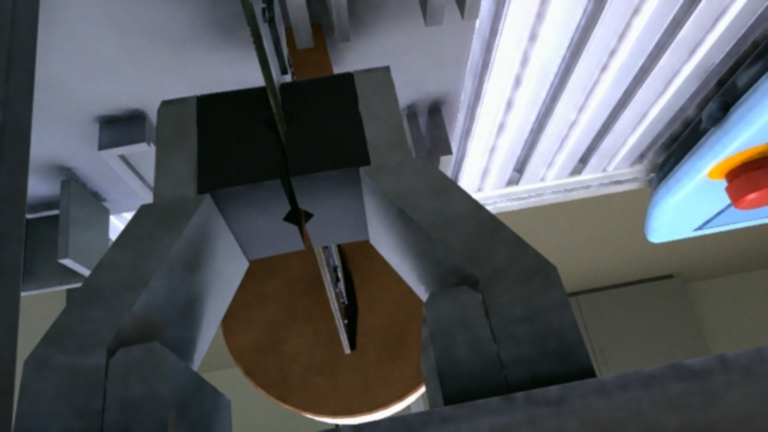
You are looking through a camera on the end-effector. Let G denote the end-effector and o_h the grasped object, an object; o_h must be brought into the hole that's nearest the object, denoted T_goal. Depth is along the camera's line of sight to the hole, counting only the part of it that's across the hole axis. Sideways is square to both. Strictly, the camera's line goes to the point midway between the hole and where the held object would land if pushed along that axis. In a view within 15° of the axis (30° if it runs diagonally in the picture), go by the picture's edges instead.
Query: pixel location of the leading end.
(340, 297)

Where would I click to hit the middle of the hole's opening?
(341, 287)

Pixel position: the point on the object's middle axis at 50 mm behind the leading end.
(302, 159)

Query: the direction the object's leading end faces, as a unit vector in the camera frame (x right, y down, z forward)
[0.07, 0.60, 0.80]

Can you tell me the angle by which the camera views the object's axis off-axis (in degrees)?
29.7°

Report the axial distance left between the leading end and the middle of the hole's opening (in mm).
6.1 mm

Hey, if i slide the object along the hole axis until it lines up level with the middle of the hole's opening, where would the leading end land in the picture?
(342, 303)

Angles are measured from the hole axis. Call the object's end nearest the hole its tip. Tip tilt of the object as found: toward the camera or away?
As found, the tip is tilted 14.5° toward the camera.

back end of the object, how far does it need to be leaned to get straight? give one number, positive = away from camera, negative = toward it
-14.5°

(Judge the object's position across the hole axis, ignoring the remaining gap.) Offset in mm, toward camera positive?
4.1 mm
